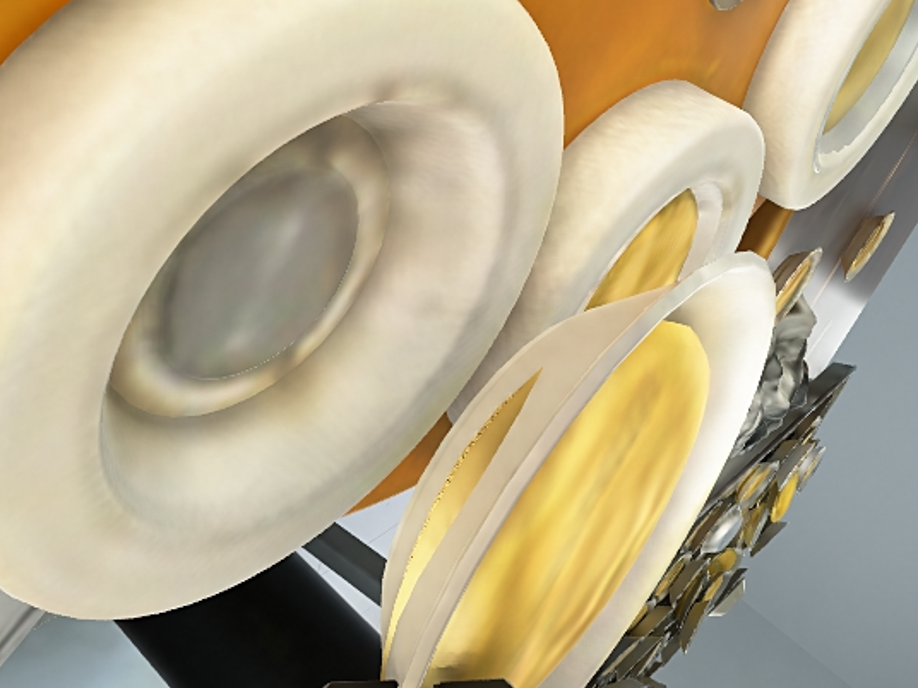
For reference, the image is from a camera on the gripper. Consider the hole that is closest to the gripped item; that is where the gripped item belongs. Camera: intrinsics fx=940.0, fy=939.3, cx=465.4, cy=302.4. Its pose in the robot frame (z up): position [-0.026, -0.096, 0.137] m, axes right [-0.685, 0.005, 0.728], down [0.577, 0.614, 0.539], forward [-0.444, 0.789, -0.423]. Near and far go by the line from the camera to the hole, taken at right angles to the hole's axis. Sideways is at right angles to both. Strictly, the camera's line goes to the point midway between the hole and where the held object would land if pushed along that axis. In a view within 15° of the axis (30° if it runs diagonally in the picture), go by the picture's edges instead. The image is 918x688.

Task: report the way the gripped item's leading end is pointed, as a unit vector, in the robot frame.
[0.05, 0.10, -0.99]

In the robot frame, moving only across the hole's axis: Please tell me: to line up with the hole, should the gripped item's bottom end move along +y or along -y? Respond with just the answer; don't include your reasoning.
+y

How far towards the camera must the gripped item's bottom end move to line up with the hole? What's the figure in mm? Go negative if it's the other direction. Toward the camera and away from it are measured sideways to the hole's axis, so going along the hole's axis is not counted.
-0.9

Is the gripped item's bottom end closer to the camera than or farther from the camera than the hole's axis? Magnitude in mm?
closer, 0.9 mm

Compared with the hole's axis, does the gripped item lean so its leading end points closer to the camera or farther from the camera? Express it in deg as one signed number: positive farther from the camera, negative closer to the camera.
4.1

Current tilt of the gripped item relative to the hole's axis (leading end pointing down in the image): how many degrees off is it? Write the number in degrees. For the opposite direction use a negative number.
4.7

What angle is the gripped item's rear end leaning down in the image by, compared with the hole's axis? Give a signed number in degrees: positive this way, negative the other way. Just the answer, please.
-4.7

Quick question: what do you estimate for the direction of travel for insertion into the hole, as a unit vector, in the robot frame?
[0.00, 0.00, -1.00]

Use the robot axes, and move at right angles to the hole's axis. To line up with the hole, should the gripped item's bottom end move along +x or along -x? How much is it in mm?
-x, 0.2 mm

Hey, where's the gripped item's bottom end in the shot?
(512, 478)

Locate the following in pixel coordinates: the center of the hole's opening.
(329, 329)

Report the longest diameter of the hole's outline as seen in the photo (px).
511 px

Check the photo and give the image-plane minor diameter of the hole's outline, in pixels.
268 px

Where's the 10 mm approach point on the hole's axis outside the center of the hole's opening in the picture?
(378, 369)

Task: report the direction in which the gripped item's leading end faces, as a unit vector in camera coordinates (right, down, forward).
[-0.76, -0.45, 0.48]

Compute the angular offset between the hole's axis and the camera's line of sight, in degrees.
59.4 deg

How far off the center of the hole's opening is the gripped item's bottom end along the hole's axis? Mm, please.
34.5 mm

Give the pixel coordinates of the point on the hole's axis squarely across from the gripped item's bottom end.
(513, 480)

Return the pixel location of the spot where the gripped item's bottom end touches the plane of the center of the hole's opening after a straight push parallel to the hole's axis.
(327, 326)
